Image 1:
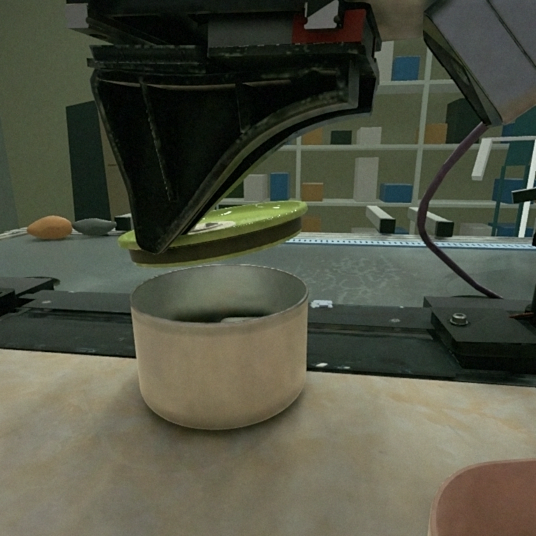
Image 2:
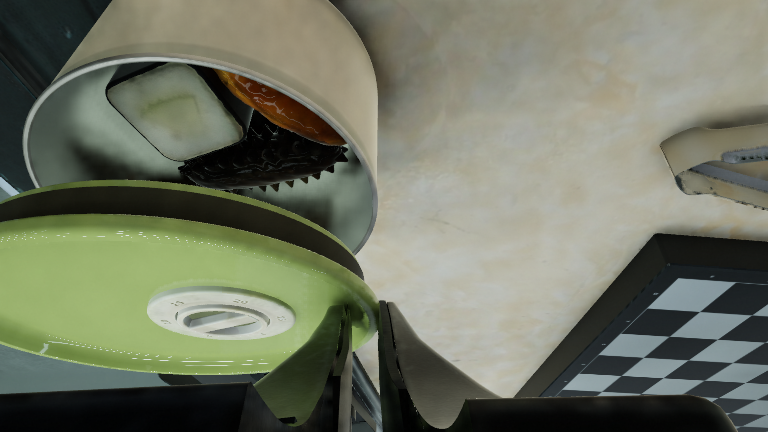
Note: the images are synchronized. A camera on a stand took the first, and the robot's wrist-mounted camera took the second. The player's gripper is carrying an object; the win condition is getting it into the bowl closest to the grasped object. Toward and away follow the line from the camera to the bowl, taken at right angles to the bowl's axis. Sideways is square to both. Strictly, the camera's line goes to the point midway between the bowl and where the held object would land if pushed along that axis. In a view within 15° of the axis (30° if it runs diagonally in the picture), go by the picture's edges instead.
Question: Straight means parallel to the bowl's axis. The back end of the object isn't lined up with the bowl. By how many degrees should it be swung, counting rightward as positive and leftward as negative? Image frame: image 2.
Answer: -6.6°
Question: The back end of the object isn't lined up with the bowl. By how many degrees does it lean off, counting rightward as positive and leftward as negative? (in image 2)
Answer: +6.6°
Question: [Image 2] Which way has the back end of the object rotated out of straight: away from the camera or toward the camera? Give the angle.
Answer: Away from the camera, 7.1°
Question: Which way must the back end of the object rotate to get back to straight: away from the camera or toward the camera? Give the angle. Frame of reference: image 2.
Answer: Toward the camera, 7.1°
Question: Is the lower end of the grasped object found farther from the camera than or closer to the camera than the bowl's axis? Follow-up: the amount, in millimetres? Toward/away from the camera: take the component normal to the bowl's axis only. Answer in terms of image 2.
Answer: 0.6 mm farther
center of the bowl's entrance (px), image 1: (221, 289)
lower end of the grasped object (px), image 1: (219, 242)
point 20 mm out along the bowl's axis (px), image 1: (220, 259)
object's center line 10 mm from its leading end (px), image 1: (215, 227)
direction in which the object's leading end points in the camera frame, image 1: [0.17, 0.95, 0.25]
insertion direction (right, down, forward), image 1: [0.00, 0.97, 0.26]
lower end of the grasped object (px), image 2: (189, 278)
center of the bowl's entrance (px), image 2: (213, 202)
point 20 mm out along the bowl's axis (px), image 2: (198, 248)
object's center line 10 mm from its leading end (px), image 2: (183, 309)
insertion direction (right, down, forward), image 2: [0.01, -0.77, 0.64]
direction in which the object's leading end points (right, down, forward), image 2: [-0.04, -0.86, 0.51]
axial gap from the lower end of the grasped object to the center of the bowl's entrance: 30.8 mm
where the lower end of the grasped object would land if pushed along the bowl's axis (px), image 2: (213, 203)
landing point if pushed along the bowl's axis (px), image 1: (220, 288)
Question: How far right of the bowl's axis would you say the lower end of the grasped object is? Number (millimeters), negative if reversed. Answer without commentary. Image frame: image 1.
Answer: -0.3
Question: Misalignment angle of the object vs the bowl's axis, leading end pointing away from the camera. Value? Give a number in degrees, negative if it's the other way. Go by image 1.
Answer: -1.6
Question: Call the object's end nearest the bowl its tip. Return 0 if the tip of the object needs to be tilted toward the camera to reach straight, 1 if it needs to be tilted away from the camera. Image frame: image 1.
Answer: 1
